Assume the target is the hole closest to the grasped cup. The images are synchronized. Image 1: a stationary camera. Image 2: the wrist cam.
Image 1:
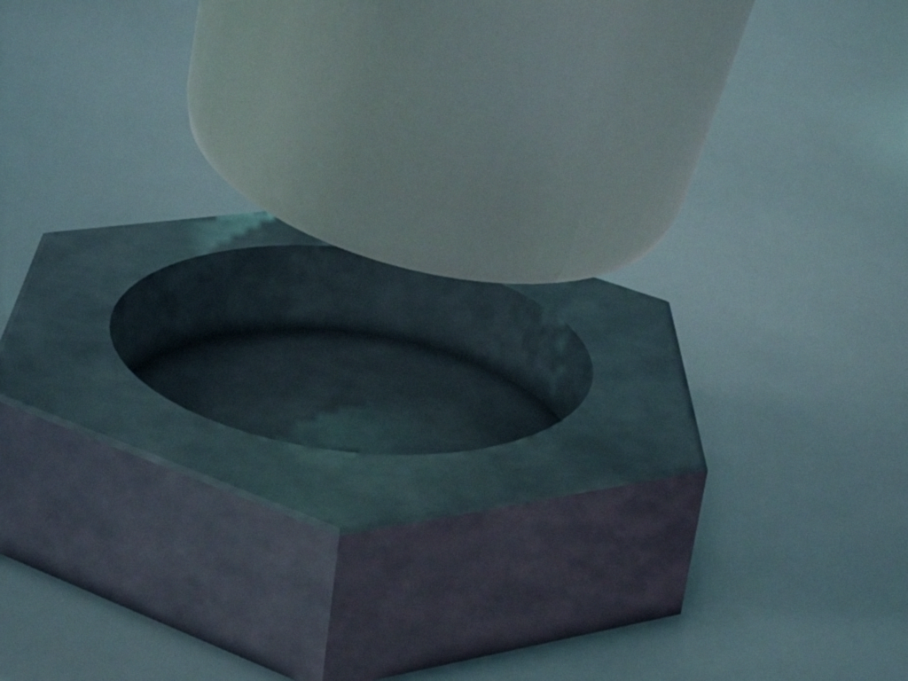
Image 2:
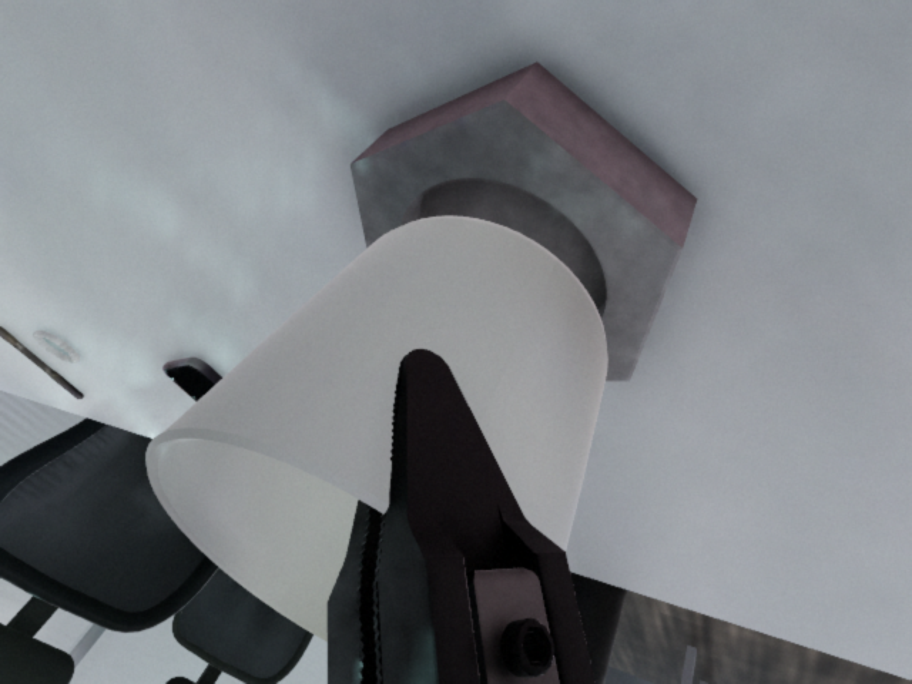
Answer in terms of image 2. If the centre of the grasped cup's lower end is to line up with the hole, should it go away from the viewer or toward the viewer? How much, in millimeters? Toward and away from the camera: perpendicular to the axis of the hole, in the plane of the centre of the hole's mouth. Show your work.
Image 2: leading end at [475, 333], hole at [495, 278]
Image 1: leading end at [432, 159], hole at [353, 340]
Let g be the gap along the axis, d the offset away from image 2's camera, and s the offset to the right in image 2
s ≈ 3.5 mm
In image 2 it looks 16.3 mm out along the axis: 0.73 g + 0.68 d - 0.01 s = 16.3
In image 1 it looks 8.6 mm across the axis (right is positive): -0.66 d - 0.75 s = 8.6
Solving: g = 38.2 mm, d = -17.0 mm
Answer: 17.0 mm away
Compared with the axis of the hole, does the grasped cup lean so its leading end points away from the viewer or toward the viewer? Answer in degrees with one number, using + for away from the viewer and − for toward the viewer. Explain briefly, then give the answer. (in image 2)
If it were straight, the grasped cup would be seen about 53° from end-on
It's seen about 45° from end-on
Its back end leans 53 - 45 = 8° toward the viewer, so its leading end points away from the viewer
Answer: 8
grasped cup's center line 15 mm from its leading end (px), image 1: [454, 70]
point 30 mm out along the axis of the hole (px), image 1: [373, 169]
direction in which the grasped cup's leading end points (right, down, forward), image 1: [-0.22, 0.84, 0.50]
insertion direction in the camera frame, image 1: [-0.12, 0.90, 0.41]
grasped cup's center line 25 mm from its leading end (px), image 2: [440, 392]
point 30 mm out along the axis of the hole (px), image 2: [460, 336]
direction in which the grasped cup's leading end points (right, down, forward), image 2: [0.39, -0.62, 0.69]
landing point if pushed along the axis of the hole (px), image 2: [522, 253]
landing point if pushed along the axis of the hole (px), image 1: [403, 387]
